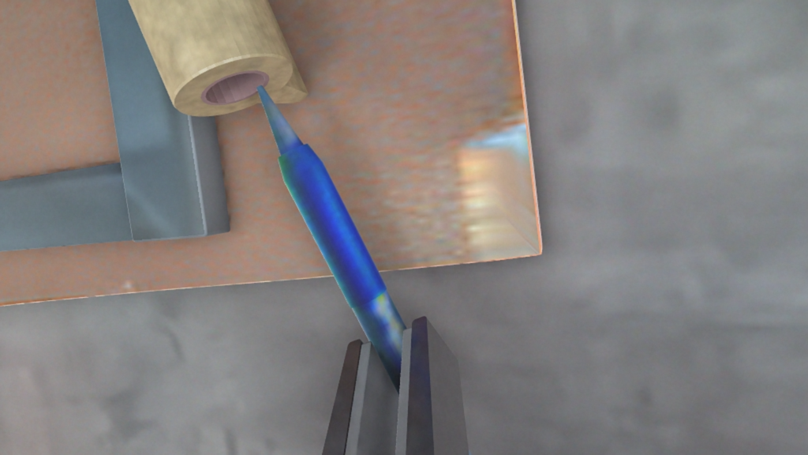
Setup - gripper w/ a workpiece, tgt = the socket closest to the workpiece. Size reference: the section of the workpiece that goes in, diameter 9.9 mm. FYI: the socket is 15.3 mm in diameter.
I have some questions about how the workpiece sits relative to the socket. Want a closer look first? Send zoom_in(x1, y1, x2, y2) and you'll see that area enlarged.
zoom_in(190, 0, 390, 200)
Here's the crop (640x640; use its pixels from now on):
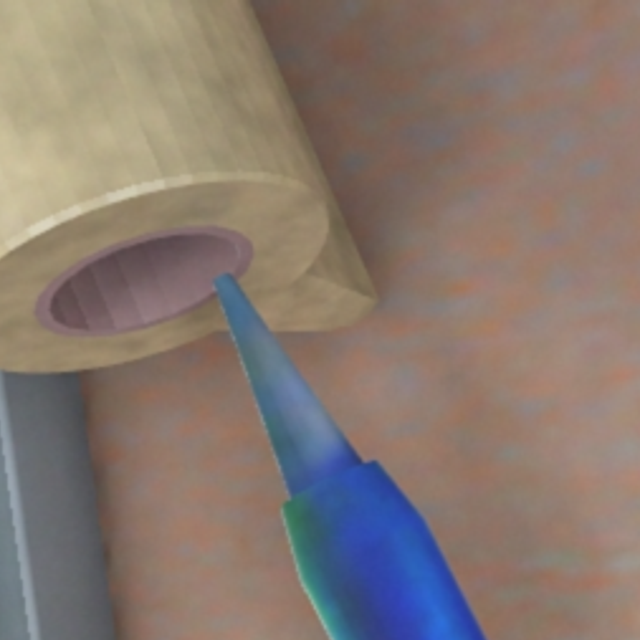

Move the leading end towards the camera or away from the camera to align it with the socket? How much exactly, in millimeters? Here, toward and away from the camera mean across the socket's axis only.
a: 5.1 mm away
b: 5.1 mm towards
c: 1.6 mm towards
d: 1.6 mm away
c

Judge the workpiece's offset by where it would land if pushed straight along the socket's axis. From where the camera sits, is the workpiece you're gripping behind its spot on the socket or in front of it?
Behind

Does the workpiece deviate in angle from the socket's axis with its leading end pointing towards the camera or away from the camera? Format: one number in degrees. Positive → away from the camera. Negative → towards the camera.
-7

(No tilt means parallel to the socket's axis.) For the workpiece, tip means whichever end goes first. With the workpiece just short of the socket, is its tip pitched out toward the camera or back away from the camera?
Out toward the camera

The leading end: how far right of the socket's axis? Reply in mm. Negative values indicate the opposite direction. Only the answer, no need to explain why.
5.6

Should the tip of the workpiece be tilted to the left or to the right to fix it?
The tip should be tilted to the right.

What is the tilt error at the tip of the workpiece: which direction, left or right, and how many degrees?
Left, 4°
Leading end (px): [221, 277]
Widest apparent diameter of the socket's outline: 198 px
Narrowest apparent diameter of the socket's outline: 78 px
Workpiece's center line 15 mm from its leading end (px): [309, 445]
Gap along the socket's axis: 0.9 mm
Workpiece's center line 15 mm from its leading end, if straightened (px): [294, 446]
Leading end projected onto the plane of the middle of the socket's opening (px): [217, 267]
